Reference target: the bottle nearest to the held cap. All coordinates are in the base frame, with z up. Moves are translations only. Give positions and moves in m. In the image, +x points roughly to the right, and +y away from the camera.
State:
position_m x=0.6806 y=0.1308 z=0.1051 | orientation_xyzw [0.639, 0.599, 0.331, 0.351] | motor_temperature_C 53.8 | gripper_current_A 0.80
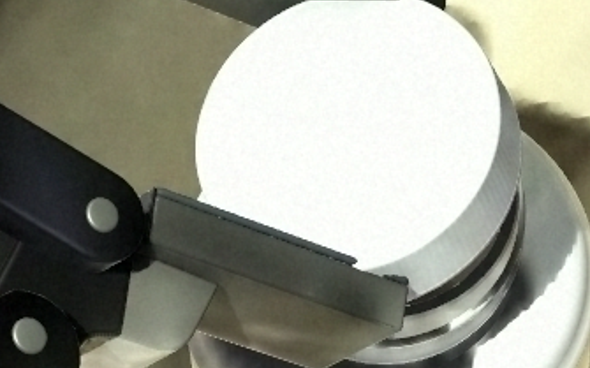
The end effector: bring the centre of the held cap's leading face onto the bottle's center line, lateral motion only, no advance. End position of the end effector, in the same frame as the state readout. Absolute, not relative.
x=0.6824 y=0.1309 z=0.1051

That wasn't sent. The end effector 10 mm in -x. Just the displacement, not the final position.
x=-0.0100 y=0.0000 z=0.0000
